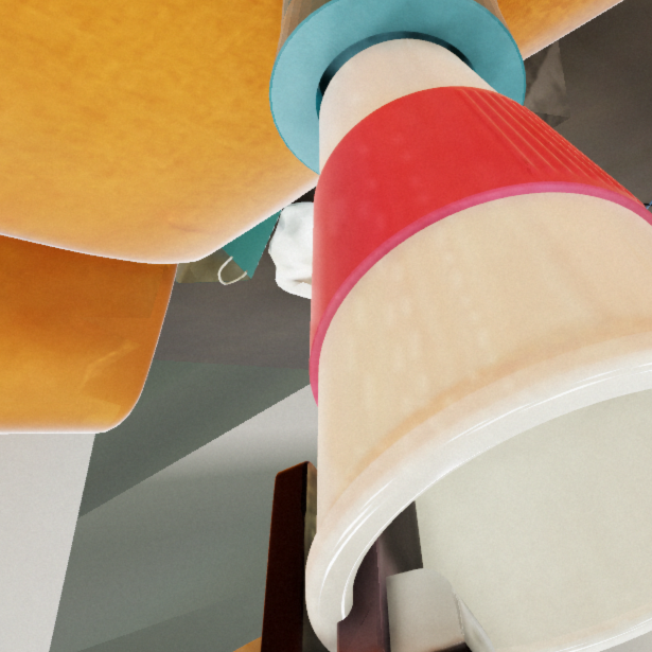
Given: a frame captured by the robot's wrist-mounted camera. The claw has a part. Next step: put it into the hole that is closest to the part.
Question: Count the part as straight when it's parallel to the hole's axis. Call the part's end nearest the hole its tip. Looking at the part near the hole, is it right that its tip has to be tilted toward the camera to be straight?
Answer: Yes
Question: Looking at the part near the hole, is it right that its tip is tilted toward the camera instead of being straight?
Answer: No
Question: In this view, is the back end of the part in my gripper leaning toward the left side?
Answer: No
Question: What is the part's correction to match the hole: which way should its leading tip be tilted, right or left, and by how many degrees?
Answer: Right, 8 degrees
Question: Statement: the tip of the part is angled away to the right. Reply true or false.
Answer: false
